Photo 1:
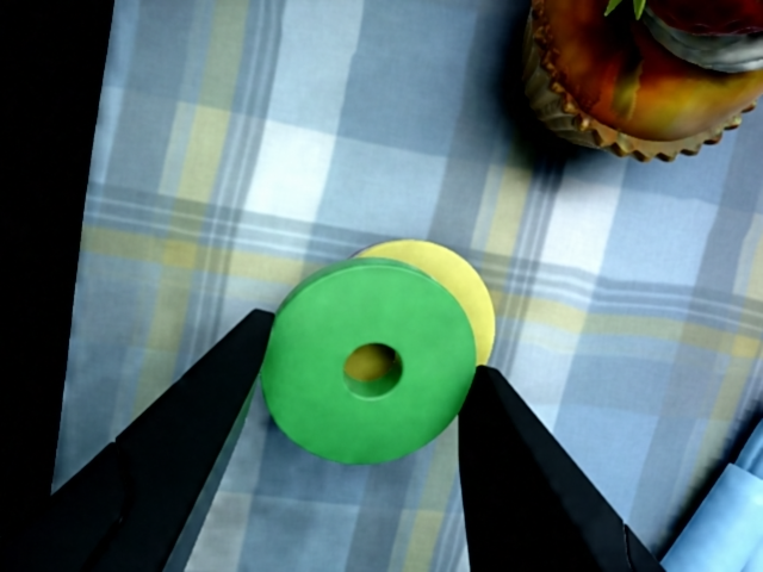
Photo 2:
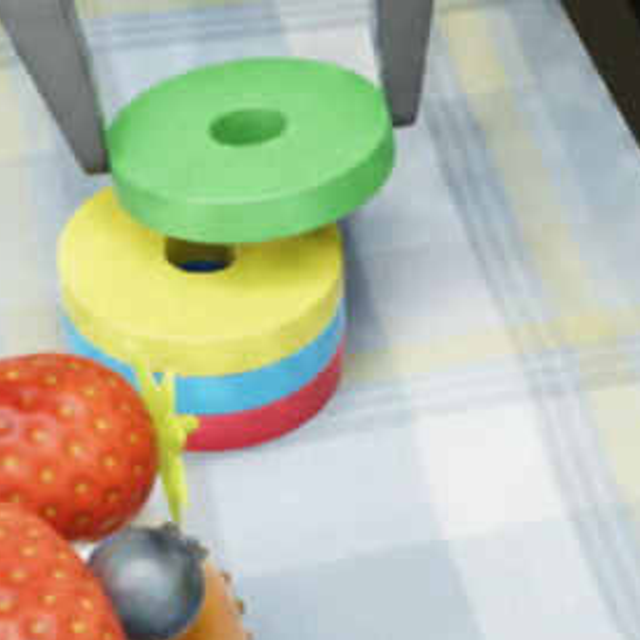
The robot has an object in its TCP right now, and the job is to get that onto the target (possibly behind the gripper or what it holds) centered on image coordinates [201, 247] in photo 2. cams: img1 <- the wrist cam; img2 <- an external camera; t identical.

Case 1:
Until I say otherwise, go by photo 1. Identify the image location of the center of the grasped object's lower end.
[367, 355]
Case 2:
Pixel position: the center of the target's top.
[408, 330]
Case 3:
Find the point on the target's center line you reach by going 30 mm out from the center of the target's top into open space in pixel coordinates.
[438, 366]
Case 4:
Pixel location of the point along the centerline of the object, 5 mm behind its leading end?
[371, 365]
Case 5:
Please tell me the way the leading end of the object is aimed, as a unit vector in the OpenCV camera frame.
[-0.17, -0.25, 0.95]
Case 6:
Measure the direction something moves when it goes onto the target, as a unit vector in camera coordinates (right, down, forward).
[-0.11, -0.10, 0.99]
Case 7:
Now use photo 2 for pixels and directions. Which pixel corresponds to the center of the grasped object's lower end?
[255, 168]
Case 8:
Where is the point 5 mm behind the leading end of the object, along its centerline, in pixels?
[250, 140]
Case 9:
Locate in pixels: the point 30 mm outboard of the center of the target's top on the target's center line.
[192, 90]
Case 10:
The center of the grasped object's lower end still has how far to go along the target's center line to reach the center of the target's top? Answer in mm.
10 mm
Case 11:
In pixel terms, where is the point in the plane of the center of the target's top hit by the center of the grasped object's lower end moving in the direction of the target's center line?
[257, 218]
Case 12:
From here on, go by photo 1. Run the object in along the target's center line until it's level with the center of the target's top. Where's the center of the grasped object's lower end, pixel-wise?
[364, 344]
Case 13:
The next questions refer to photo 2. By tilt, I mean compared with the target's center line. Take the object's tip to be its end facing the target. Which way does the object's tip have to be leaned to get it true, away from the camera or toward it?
Away
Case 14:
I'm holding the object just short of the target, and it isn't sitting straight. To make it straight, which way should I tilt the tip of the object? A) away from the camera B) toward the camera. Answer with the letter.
A
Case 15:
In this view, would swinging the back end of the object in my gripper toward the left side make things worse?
Yes
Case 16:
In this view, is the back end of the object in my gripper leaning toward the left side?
Yes
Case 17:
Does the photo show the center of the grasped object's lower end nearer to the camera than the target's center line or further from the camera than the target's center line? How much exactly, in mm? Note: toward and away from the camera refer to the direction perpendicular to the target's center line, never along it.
7 mm further
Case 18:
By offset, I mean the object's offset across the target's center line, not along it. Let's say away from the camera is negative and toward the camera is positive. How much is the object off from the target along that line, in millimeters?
-7 mm
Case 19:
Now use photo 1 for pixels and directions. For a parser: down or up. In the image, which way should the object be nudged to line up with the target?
up
